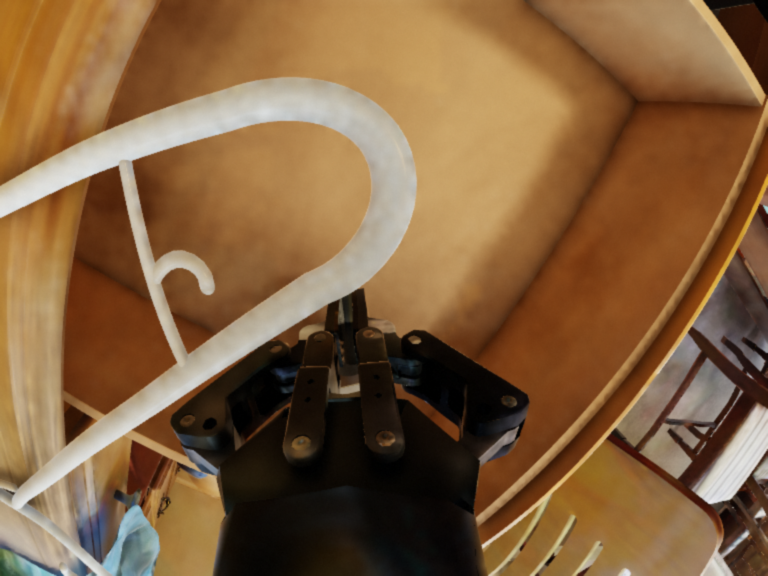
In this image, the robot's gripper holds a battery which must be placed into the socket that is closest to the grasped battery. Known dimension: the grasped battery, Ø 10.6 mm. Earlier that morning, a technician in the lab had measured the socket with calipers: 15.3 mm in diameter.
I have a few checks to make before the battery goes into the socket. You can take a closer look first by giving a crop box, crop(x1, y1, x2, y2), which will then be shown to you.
crop(290, 290, 410, 410)
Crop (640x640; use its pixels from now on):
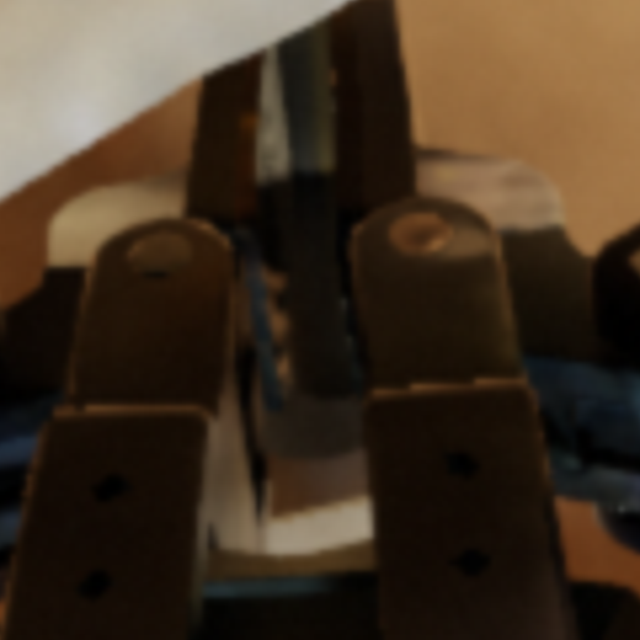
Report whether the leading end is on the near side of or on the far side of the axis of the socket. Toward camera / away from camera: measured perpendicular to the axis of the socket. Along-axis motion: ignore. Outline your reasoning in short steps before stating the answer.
Leading end at (338, 383), socket at (315, 419)
Gap along the axis ≈ 3.0 mm
Pushed straight in, it lands at (340, 406)
Its miss has a component of 10.8 px to the far side
Scale that way ≈ 5.2 px/mm
Offset = 10.8 / 5.2 = 2.1 mm
Answer: far side
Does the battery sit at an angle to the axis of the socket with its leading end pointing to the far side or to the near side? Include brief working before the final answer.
Leading end at (338, 383)
30 mm back along its center line: (315, 120)
If it were straight, that would be at (316, 131)
The difference has a component of 12.3 px to the far side
At about 4.36 px/mm, that's 12.3 / 4.36 = 2.8 mm
Its rear end leans asin(2.8 / 30) = 5° that way, so its leading end points to the near side
Answer: near side
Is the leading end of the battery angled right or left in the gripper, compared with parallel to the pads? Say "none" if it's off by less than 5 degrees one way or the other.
none
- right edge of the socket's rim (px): (388, 412)
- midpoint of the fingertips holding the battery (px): (310, 81)
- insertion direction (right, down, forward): [0.03, 0.92, 0.38]
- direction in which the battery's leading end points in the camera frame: [0.05, 0.96, 0.29]
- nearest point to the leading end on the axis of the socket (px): (313, 396)
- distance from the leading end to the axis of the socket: 3.4 mm
